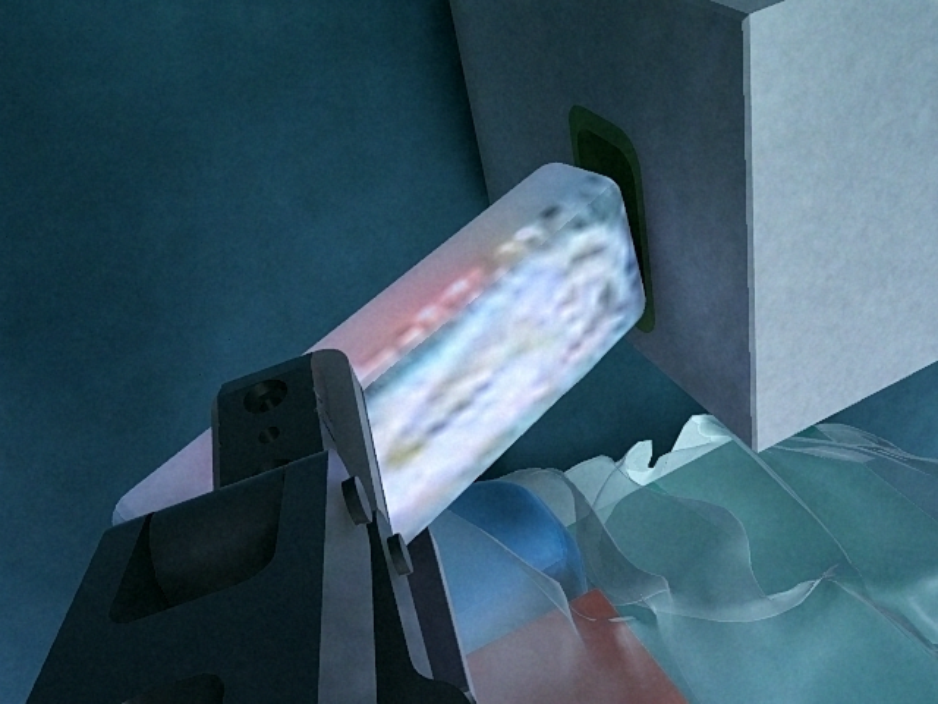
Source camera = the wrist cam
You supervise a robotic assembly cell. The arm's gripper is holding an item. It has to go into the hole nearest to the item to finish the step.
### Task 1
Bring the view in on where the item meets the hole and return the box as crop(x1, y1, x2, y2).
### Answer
crop(330, 70, 910, 650)
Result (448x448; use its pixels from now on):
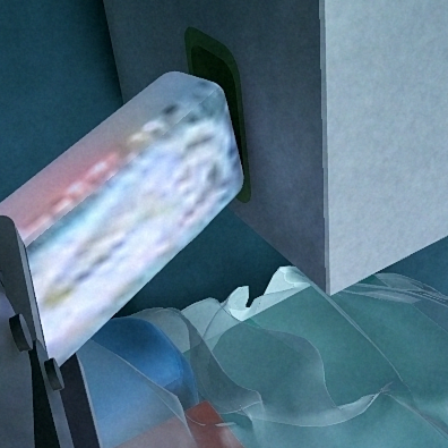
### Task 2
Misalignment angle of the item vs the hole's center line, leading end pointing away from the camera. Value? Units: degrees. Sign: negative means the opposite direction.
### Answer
10
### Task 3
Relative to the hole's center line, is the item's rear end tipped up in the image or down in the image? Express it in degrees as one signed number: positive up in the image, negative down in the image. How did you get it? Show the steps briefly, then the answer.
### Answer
Leading end at (213, 125)
50 mm back along its center line: (73, 249)
If it were straight, that would be at (34, 202)
The difference has a component of 57.0 px down in the image
At about 4.28 px/mm, that's 57.0 / 4.28 = 13.3 mm
Its rear end leans asin(13.3 / 50) = 15° that way, so its leading end points up in the image
Answer: -15
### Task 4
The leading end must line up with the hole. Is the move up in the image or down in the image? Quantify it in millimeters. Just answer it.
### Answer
Up, 1.4 mm
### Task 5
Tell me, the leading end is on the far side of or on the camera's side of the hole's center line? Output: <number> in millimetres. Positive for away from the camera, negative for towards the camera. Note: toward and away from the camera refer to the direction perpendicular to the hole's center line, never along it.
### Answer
-5.9
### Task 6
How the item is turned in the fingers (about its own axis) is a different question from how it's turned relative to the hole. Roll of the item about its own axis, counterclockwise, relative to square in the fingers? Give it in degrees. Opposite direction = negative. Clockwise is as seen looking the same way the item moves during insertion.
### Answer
1
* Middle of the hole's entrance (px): (217, 118)
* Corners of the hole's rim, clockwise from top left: (188, 39), (233, 66), (246, 194), (204, 160)
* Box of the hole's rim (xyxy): [188, 39, 246, 194]
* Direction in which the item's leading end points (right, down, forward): [0.70, -0.61, 0.37]
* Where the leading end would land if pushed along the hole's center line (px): (228, 119)
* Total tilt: 18°
